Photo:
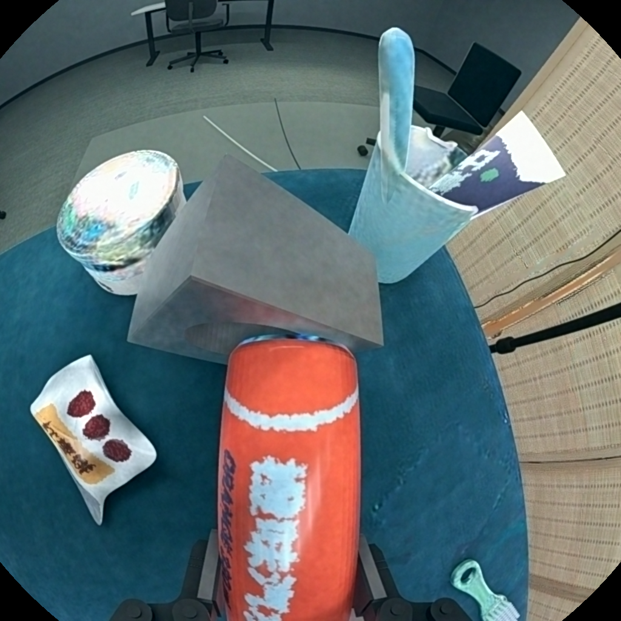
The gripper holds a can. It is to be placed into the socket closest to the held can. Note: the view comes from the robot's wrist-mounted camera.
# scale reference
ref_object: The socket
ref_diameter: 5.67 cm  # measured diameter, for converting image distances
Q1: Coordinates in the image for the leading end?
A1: (293, 352)

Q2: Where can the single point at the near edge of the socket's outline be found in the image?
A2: (242, 322)

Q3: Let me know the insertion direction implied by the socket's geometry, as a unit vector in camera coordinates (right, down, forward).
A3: [0.01, -0.93, 0.37]

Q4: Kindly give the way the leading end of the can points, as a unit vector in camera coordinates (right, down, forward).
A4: [0.02, -0.91, 0.41]

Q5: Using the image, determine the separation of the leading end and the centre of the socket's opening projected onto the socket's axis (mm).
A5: 2.4 mm

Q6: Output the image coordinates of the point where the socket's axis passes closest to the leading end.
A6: (247, 349)

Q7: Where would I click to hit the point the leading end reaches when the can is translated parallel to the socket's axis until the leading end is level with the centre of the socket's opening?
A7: (293, 347)

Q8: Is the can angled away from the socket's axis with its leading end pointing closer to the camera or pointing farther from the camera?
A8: farther

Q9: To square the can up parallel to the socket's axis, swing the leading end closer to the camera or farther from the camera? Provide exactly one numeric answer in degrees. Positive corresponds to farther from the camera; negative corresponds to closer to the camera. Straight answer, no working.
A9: -2

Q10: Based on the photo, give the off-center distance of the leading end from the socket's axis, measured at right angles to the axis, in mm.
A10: 19.9 mm
